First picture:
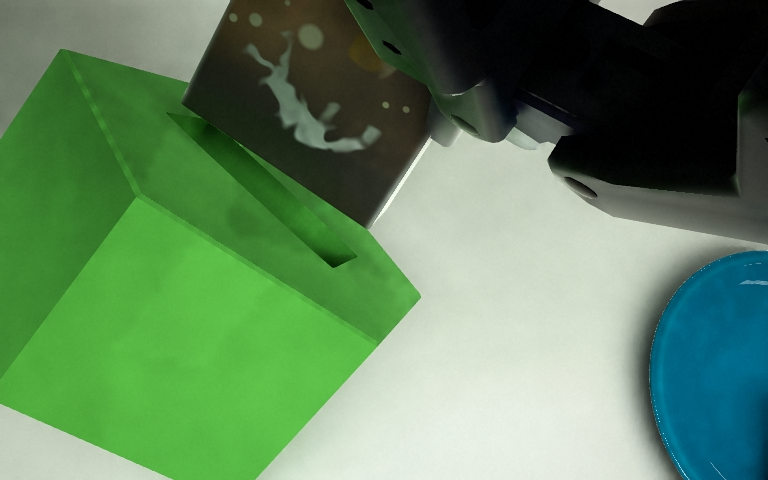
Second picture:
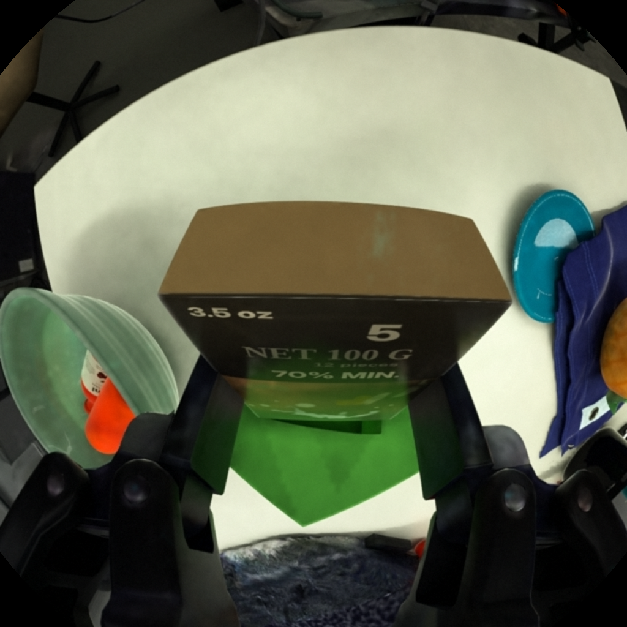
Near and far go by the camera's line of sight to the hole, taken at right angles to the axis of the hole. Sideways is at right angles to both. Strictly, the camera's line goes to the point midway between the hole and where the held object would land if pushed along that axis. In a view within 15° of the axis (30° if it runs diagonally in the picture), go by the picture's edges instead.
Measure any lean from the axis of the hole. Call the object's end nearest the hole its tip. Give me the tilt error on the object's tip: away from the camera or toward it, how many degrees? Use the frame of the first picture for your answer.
Away from the camera, 4°
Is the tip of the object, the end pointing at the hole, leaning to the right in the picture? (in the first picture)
Yes
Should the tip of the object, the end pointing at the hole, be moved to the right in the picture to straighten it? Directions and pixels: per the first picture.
No
